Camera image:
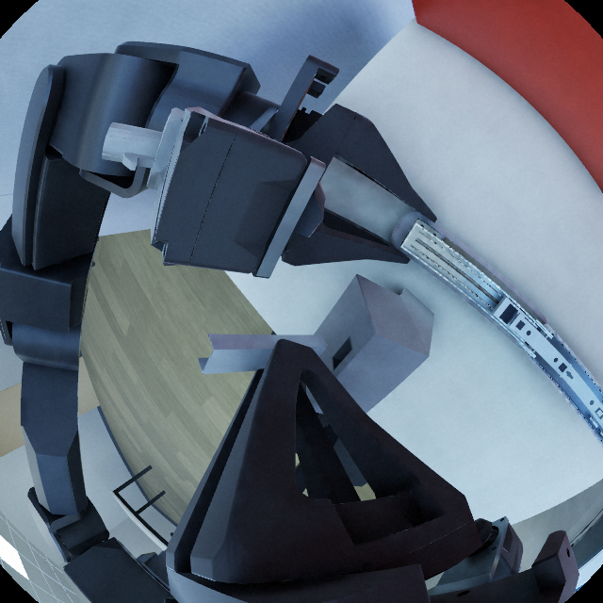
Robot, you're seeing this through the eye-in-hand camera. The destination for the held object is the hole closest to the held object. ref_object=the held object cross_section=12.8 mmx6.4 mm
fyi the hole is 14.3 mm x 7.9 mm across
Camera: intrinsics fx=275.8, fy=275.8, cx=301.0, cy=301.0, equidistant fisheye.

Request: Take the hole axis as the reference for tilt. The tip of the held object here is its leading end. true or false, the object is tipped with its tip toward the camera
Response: false

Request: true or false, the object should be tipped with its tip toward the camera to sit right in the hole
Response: true

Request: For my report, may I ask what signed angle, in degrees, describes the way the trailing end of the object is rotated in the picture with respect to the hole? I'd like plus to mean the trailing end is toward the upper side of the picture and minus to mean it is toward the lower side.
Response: -16°

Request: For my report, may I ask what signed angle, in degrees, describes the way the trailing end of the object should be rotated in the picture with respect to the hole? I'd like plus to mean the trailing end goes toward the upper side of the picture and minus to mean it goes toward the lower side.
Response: +16°

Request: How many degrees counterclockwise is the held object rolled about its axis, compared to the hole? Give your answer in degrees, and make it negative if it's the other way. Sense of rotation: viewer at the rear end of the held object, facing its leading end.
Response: 2
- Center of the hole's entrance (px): (341, 353)
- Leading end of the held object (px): (316, 350)
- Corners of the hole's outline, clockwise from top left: (349, 337), (351, 349), (334, 369), (332, 357)
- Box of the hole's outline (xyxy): [332, 337, 351, 369]
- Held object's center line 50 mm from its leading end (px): (208, 354)
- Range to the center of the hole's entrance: 12.5 cm
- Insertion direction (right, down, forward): [0.89, 0.38, 0.25]
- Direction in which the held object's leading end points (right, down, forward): [0.73, 0.08, 0.68]
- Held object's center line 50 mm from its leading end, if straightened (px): (205, 306)
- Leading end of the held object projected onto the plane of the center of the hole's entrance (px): (339, 358)
